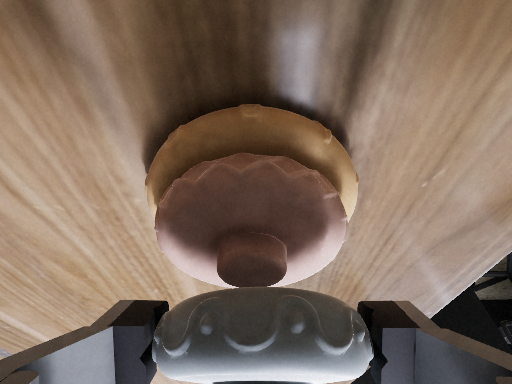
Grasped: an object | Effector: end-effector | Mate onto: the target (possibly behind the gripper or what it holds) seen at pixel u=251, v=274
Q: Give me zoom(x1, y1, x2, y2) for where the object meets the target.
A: zoom(110, 134, 360, 384)
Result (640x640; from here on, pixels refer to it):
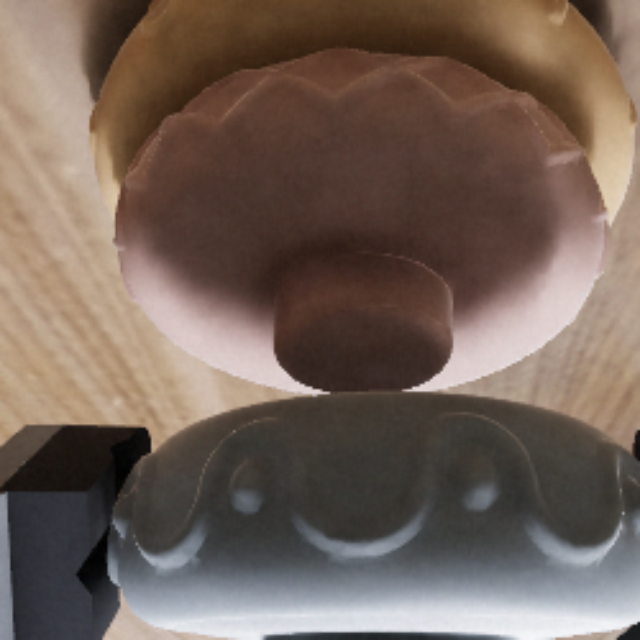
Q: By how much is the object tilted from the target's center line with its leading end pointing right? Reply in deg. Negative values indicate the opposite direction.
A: +1
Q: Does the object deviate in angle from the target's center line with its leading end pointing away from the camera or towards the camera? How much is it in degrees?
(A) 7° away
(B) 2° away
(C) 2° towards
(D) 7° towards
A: D
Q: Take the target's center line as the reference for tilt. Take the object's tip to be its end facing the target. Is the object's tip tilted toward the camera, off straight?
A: Yes.
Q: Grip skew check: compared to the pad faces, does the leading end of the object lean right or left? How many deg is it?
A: 1° left
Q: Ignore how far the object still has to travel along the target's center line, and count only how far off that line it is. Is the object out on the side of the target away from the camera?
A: No
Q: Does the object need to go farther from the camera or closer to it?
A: Farther from the camera, by 2 mm.
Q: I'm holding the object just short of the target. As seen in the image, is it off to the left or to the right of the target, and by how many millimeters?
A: To the right, 3 mm
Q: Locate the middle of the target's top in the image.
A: x=363, y=359
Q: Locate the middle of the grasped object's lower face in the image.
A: x=388, y=458
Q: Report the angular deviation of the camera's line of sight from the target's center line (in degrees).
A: 62
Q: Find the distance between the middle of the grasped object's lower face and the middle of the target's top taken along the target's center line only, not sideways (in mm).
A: 14
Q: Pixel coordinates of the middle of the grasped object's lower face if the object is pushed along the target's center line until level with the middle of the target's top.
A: x=385, y=351
